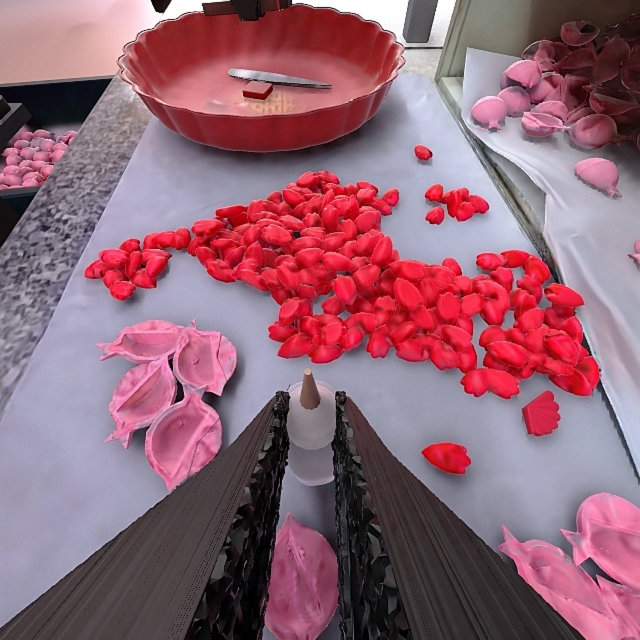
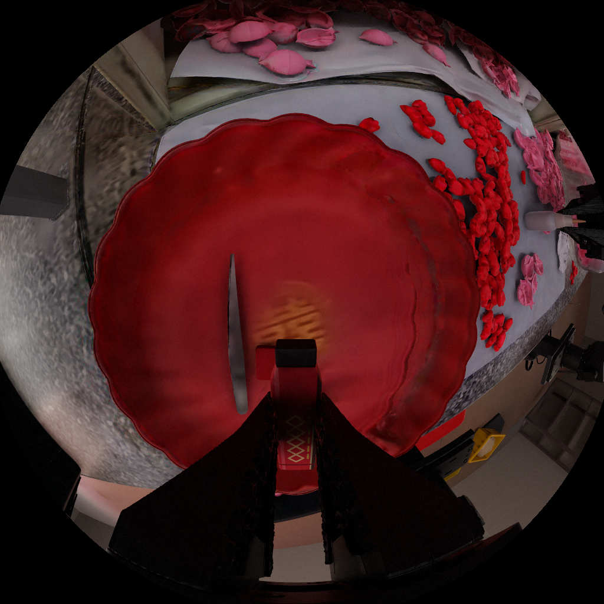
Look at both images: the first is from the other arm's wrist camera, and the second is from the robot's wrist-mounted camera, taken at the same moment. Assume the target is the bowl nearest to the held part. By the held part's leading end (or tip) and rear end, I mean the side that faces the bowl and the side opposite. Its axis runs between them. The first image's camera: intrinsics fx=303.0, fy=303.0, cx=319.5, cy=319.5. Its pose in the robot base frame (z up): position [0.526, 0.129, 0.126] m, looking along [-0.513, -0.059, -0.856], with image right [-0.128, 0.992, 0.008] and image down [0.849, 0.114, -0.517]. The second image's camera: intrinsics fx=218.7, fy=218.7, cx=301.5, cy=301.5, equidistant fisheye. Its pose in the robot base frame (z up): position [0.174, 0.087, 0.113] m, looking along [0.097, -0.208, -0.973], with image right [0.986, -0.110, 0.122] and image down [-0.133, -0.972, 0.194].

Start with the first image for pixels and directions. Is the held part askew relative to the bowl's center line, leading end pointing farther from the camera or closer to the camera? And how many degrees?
8° closer
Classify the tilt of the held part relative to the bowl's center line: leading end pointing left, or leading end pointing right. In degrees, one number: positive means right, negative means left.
4
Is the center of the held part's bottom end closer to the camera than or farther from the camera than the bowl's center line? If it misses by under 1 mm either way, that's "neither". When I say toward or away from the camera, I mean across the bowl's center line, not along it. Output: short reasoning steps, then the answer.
The first image: leading end at x=248, y=12, bowl at x=265, y=47
The second image: leading end at x=296, y=413, bowl at x=298, y=366
Let g be the gap along the axis, d the offset away from the first image's camera, and s the offset to the right in the first image
s ≈ -10.5 mm
In the first image it looks 22.9 mm out along the axis: 0.96 g + 0.29 d = 22.9
In the second image it looks -5.6 mm across the axis (right is positive): -0.98 d - 0.2 s = -5.6
Solving: g = 21.5 mm, d = 7.9 mm
Answer: farther
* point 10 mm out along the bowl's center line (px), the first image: x=263, y=32
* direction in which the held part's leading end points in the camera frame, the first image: [0.08, 0.61, 0.78]
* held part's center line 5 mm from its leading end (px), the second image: x=296, y=422
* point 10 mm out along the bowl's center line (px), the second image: x=300, y=376
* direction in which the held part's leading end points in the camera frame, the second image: [-0.02, -0.30, 0.95]
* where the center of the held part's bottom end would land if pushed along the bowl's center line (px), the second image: x=292, y=387
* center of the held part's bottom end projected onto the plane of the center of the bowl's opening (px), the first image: x=253, y=44
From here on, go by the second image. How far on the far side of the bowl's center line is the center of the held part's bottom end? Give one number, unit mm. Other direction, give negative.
12.1
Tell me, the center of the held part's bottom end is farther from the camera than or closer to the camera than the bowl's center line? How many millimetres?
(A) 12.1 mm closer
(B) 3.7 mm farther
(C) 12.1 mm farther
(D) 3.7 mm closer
C
